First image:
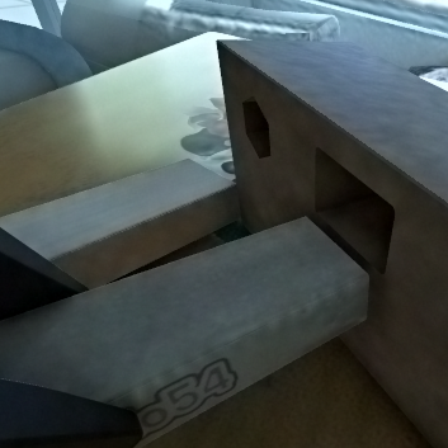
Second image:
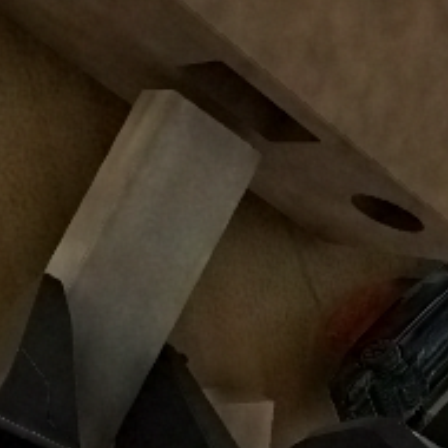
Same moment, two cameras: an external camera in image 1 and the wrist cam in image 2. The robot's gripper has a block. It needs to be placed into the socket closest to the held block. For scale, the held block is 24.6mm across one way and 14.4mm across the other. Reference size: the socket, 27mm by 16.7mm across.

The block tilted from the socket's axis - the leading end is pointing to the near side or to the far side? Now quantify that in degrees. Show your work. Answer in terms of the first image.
If it were straight, the block would be seen about 64° from end-on
It's seen about 66° from end-on
Its rear end leans 66 - 64 = 2° to the far side, so its leading end points to the near side
So: near side, 2°
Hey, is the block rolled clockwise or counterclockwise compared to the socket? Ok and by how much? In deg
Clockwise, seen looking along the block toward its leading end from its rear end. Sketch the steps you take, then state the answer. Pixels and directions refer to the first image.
Across its leading end, its midline runs from (307, 238) to (368, 299)
Matched to the socket, that would run from (307, 238) to (368, 300)
So it's rolled about 1° counterclockwise
So: counterclockwise, 1°
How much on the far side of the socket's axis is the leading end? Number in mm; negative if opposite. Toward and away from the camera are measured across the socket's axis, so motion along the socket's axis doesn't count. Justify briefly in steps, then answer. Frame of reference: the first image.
The first image: leading end at (335, 267), socket at (349, 210)
The second image: leading end at (203, 122), socket at (247, 104)
Let g be the gap along the axis, d the offset away from the first image's camera, and s the offset downward in the first image
s ≈ 10.6 mm
In the first image it looks 6.9 mm out along the axis: 0.86 g + 0.5 d - 0.04 s = 6.9
In the second image it looks -6.3 mm across the axis (right is positive): -0.97 d + 0.24 s = -6.3
Solving: g = 3.2 mm, d = 9.1 mm
So: +9.1
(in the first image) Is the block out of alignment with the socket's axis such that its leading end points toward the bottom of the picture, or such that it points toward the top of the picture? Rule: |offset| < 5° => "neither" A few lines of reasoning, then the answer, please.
Leading end at (335, 267)
30 mm back along its center line: (196, 329)
If it were straight, that would be at (194, 322)
The difference has a component of 7.7 px toward the bottom of the picture
At about 5.49 px/mm, that's 7.7 / 5.49 = 1.4 mm
Its rear end leans asin(1.4 / 30) = 3° that way, so its leading end points toward the top of the picture
So: neither
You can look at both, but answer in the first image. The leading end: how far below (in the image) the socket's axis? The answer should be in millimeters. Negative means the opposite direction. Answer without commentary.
+10.6
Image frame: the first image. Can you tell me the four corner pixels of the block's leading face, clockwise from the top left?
(305, 214), (370, 274), (367, 321), (308, 260)
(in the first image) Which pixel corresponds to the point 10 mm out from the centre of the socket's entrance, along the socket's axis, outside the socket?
(306, 222)
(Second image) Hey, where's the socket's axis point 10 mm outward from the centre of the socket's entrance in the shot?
(223, 151)
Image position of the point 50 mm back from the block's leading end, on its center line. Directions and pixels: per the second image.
(85, 343)
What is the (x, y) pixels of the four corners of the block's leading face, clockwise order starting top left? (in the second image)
(140, 89), (173, 88), (266, 155), (228, 152)
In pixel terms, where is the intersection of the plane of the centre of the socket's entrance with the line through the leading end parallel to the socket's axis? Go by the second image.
(210, 109)
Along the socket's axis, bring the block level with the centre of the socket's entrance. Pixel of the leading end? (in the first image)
(347, 262)
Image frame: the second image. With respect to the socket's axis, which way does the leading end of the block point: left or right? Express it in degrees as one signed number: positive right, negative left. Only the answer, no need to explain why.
+1
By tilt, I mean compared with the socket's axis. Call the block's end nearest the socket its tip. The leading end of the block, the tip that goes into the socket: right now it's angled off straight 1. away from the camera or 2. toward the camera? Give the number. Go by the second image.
2
